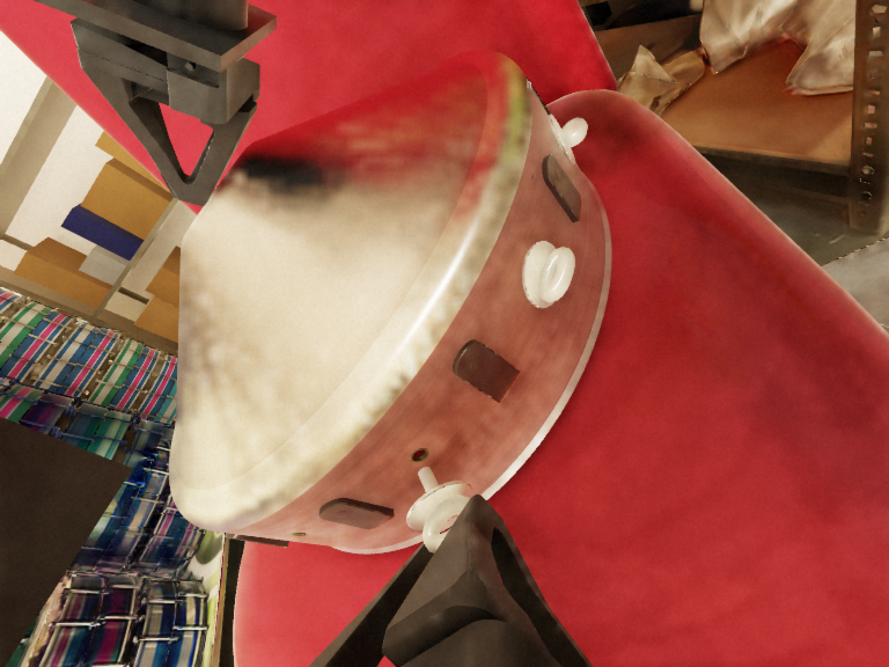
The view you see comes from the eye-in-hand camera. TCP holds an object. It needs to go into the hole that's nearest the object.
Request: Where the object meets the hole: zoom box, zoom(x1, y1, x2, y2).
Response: zoom(370, 430, 490, 550)
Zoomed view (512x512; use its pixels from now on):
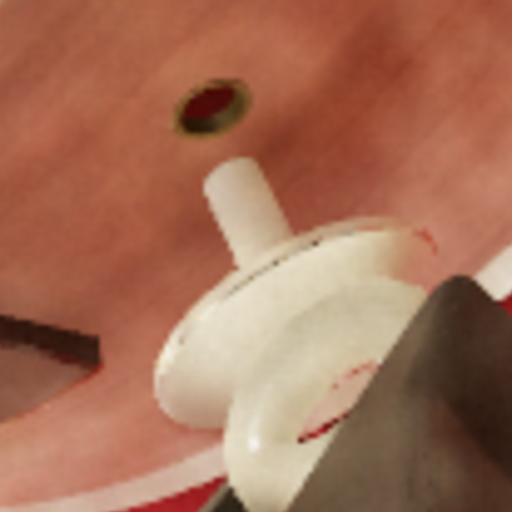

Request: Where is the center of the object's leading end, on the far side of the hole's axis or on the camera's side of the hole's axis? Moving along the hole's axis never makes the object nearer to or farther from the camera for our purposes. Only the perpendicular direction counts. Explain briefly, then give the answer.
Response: Leading end at (230, 177), hole at (213, 111)
Gap along the axis ≈ 2.8 mm
Pushed straight in, it lands at (221, 154)
Its miss has a component of 42.5 px away from the camera
Scale that way ≈ 6.38 px/mm
Offset = 42.5 / 6.38 = 6.7 mm
Final answer: far side

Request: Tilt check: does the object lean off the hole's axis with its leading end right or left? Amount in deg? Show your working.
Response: Leading end at (230, 177)
20 mm back along its center line: (321, 365)
If it were straight, that would be at (305, 364)
The difference has a component of 13.8 px right
At about 11.9 px/mm, that's 13.8 / 11.9 = 1.2 mm
Its tail end leans asin(1.2 / 20) = 3° that way, so its leading end points left
Final answer: left, 3°
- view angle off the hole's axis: 53°
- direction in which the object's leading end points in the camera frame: [-0.43, -0.55, 0.72]
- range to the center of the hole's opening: 15.7 cm
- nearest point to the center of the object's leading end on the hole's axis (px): (222, 134)
